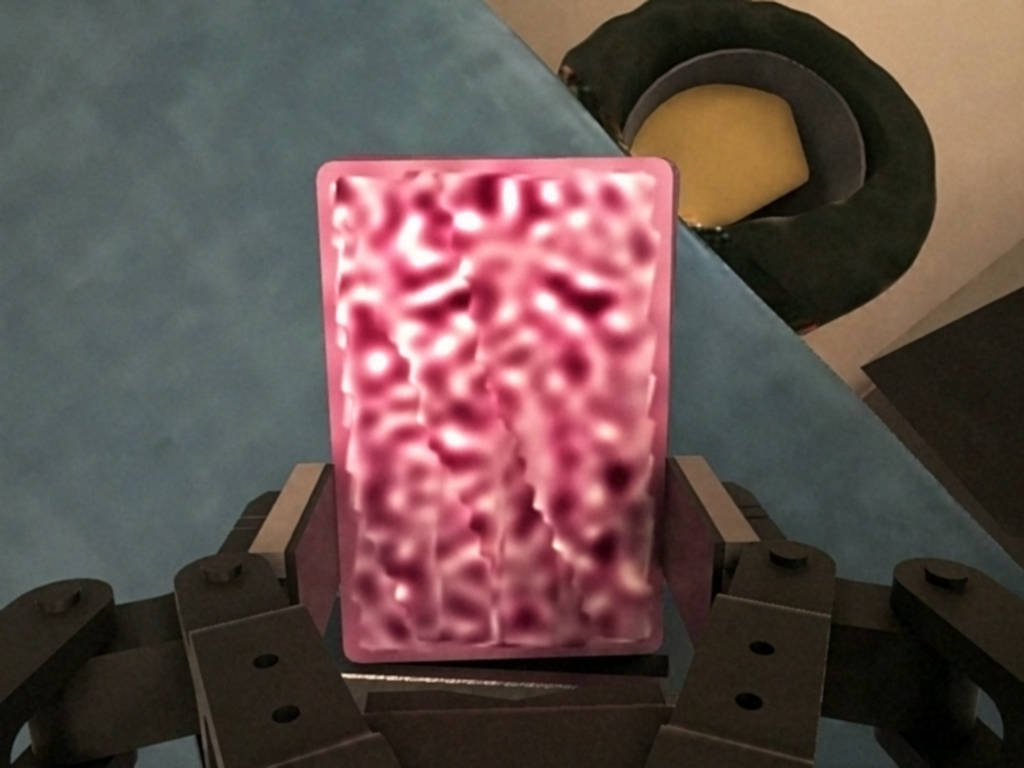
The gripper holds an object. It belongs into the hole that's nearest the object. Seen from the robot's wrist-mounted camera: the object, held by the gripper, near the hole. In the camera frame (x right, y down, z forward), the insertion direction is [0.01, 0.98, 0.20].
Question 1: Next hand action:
Twist the object 8° clockwise, as seen from its back end. Then slide it straight in.
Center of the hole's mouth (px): (503, 658)
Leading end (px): (503, 652)
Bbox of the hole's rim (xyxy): [337, 640, 671, 677]
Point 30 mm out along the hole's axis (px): (502, 507)
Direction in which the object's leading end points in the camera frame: [0.00, 0.98, 0.19]
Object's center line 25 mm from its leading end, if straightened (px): (502, 527)
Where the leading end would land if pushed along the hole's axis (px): (503, 656)
